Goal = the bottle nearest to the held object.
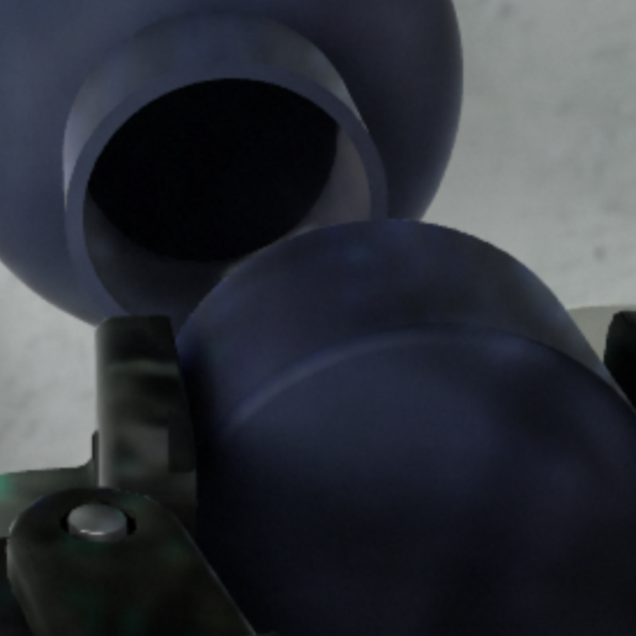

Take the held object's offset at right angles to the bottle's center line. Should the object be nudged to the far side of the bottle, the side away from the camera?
No
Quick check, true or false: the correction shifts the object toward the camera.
True
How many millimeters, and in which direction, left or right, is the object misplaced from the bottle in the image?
8.1 mm, right
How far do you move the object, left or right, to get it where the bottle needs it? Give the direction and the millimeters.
8.1 mm left
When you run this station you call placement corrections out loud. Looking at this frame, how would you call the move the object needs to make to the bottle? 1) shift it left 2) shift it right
1
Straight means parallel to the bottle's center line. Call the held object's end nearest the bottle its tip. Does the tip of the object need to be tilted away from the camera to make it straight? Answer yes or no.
no
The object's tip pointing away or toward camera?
away
